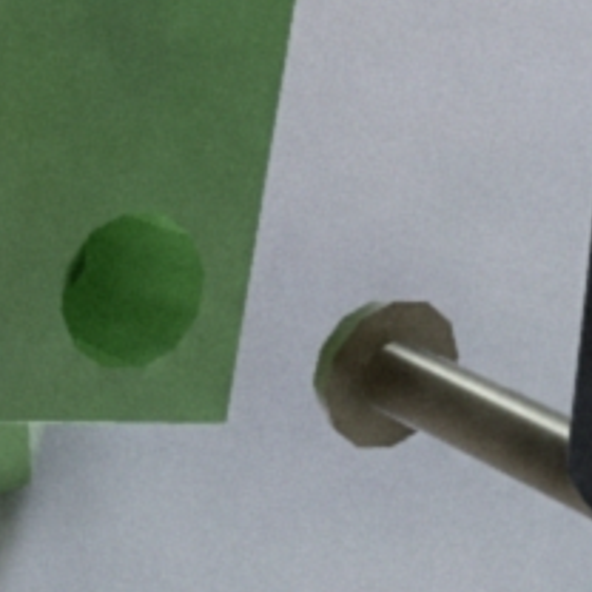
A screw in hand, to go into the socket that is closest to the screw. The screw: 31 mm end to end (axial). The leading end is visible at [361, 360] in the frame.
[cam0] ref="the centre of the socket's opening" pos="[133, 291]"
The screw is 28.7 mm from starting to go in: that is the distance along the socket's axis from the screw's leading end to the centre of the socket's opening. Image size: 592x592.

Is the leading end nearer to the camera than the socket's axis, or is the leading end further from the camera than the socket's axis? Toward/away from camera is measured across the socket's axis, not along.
nearer
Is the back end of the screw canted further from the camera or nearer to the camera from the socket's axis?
further
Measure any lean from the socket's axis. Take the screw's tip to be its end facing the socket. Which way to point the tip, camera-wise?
Away from the camera.
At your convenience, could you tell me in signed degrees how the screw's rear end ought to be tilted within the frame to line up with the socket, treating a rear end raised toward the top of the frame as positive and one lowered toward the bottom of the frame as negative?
+4°
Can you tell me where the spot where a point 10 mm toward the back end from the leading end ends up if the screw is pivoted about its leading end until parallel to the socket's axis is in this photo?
[470, 401]
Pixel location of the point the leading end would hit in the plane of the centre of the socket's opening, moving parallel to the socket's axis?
[129, 273]
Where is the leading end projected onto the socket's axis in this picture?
[366, 382]
